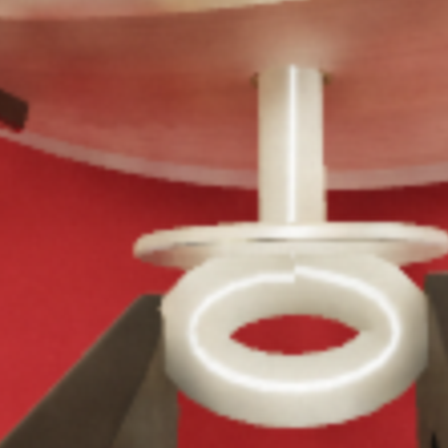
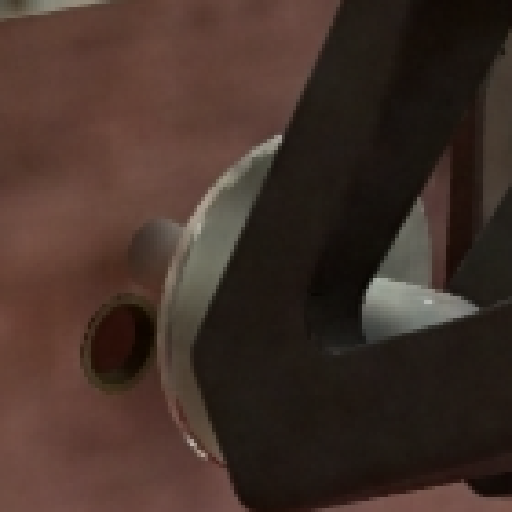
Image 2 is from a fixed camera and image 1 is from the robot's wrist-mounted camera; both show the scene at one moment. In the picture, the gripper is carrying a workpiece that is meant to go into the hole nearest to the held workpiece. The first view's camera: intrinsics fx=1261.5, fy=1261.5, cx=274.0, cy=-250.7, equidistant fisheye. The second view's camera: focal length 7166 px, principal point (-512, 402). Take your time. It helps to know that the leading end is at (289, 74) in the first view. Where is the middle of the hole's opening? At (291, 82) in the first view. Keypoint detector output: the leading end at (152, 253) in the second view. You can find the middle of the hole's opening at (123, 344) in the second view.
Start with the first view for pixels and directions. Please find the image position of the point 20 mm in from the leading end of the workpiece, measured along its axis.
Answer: (293, 296)
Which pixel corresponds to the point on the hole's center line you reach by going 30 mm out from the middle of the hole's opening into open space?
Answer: (300, 396)
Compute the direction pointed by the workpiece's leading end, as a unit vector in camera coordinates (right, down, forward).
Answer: [-0.02, -0.88, 0.48]
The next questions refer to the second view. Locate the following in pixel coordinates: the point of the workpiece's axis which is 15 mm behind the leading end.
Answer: (287, 300)
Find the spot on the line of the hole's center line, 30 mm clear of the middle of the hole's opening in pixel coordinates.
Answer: (396, 448)
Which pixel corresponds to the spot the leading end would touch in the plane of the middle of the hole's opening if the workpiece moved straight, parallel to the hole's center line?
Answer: (143, 250)
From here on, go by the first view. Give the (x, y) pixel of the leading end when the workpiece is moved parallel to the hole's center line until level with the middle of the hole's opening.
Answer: (289, 63)
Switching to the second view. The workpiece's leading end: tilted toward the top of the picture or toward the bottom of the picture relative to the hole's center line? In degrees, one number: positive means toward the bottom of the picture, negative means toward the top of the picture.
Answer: 0
